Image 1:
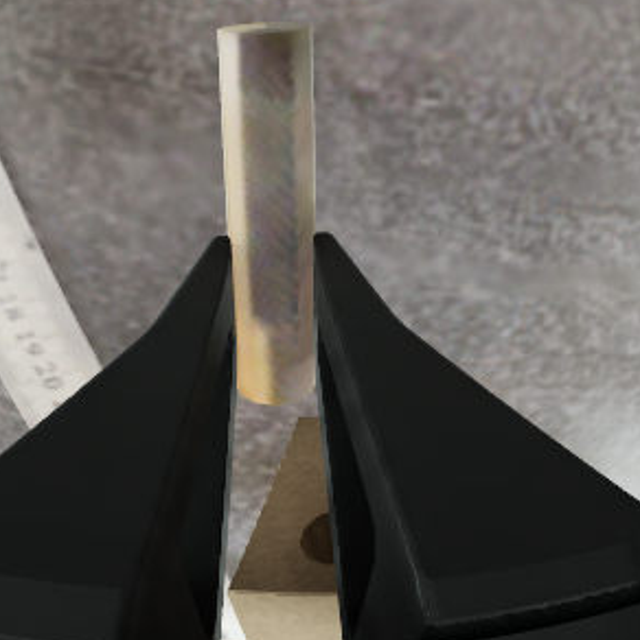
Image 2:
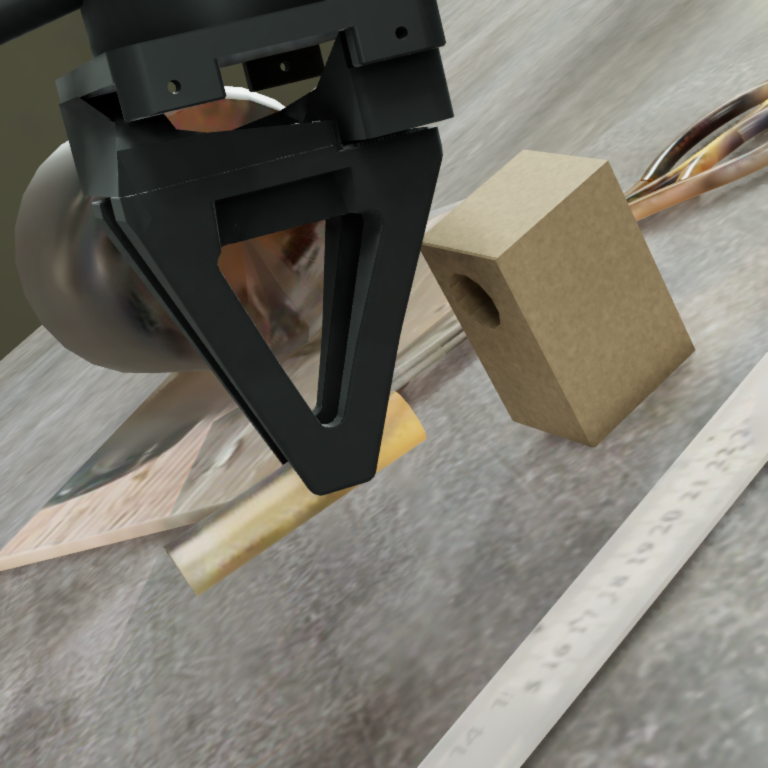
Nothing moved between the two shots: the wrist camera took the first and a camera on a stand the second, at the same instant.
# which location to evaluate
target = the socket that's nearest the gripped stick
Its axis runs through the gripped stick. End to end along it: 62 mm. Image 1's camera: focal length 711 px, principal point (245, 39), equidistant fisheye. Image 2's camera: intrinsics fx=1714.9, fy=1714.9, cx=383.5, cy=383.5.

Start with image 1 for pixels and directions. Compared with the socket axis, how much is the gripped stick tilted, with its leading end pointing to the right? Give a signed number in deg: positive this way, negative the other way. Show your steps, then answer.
Leading end at (276, 382)
50 mm back along its center line: (265, 106)
If it were straight, that would be at (206, 110)
The difference has a component of 57.9 px to the right
At about 6.5 px/mm, that's 57.9 / 6.5 = 8.9 mm
Its rear end leans asin(8.9 / 50) = 10° that way, so its leading end points to the left
Final answer: -10
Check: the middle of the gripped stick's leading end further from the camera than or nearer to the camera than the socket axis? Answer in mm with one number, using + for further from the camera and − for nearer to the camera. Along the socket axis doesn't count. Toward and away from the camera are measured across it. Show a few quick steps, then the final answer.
Image 1: leading end at (276, 382), socket at (344, 534)
Image 2: leading end at (408, 414), socket at (474, 300)
Let g be the gap along the axis, d the offset away from image 1's camera, and s the offset to the right in image 1
s ≈ -4.8 mm
In image 1 it looks 29.3 mm out along the axis: 0.73 g + 0.69 d + 0.02 s = 29.3
In image 2 it looks 9.4 mm across the axis (down is positive): 0.98 d - 0.18 s = 9.4
Solving: g = 32.0 mm, d = 8.7 mm
Final answer: 8.7
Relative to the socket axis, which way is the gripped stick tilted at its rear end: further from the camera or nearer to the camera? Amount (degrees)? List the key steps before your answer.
If it were straight, the gripped stick would be seen about 60° from end-on
It's seen about 55° from end-on
Its rear end leans 60 - 55 = 5° nearer to the camera, so its leading end points further from the camera
Final answer: 5 degrees nearer
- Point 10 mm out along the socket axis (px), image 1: (335, 497)
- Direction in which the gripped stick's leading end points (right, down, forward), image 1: [0.05, 0.99, 0.13]
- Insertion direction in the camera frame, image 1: [0.23, 0.97, 0.04]
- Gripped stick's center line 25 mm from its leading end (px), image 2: (318, 476)
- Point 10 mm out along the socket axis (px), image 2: (445, 327)
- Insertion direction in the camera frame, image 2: [0.70, -0.63, 0.34]
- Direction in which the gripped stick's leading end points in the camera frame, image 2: [0.81, -0.55, 0.18]
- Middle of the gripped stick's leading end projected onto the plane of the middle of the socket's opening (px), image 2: (505, 327)
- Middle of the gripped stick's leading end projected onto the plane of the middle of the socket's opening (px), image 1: (312, 513)
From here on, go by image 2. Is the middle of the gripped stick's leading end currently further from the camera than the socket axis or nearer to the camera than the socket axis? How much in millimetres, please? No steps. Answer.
3.0 mm nearer
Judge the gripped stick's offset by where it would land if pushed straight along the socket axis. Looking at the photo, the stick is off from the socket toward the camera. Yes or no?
Yes
